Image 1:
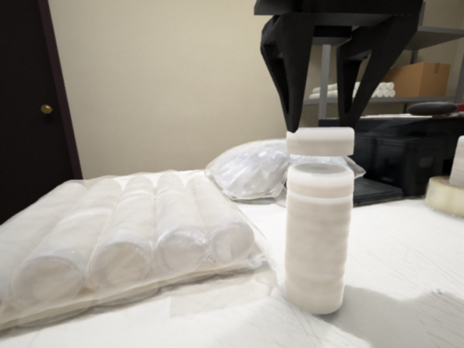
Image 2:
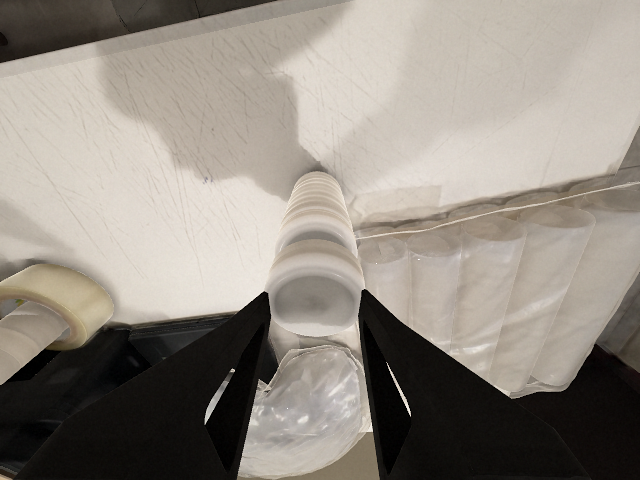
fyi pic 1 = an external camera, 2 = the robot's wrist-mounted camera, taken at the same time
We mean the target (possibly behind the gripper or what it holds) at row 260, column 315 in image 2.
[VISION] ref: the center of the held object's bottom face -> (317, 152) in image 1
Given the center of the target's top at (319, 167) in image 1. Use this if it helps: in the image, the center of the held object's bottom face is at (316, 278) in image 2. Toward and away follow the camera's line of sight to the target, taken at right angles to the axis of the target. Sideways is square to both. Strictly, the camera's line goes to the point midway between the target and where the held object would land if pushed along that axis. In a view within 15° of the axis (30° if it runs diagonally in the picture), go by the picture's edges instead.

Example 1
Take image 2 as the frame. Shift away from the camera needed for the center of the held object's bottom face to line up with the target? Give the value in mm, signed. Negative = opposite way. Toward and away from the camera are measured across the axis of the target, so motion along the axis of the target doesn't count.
-5

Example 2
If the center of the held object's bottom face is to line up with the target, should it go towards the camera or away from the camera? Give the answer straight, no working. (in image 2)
towards

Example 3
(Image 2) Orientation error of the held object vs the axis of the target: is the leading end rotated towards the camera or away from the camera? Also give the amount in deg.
towards, 2°

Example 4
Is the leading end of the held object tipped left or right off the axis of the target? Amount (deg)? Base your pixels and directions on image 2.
right, 1°
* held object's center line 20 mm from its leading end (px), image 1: (319, 128)
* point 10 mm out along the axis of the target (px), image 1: (320, 156)
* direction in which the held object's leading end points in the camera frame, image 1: [0.01, 0.98, 0.20]
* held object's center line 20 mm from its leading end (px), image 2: (314, 305)
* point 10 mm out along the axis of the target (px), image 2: (315, 269)
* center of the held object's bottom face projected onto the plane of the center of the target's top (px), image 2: (316, 266)
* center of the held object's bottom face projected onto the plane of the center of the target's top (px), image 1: (316, 166)

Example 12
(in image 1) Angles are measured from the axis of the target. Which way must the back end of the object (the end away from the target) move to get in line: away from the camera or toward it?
Toward it

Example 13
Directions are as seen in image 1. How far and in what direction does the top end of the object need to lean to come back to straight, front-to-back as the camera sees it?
3° toward the camera
